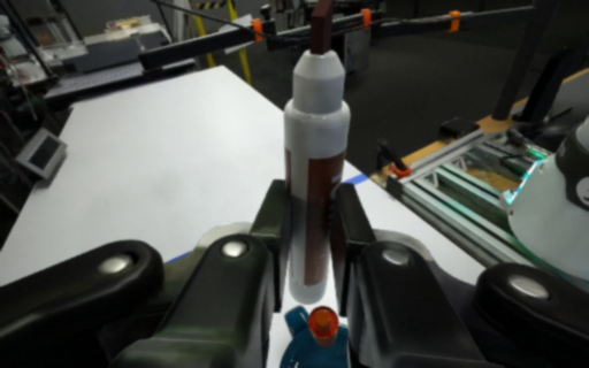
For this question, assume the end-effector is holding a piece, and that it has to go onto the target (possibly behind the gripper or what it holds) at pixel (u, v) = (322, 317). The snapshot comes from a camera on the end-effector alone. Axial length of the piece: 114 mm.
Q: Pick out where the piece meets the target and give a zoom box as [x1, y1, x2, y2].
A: [210, 218, 360, 368]
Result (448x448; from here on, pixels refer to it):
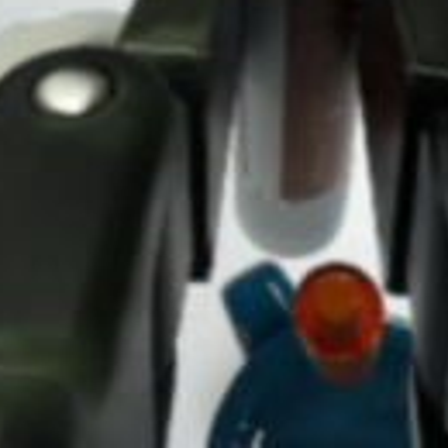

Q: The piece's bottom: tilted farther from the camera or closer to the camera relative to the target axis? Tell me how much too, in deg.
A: farther, 1 degree

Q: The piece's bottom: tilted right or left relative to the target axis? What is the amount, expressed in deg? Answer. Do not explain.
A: left, 7 degrees

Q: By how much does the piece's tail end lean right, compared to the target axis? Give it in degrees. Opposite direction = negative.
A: 7
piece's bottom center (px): (289, 203)
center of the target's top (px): (335, 297)
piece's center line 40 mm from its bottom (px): (298, 47)
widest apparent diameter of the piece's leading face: 112 px
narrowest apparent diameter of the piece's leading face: 105 px
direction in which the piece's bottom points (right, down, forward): [0.00, 0.76, 0.65]
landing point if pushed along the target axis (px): (310, 309)
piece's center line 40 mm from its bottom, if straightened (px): (259, 47)
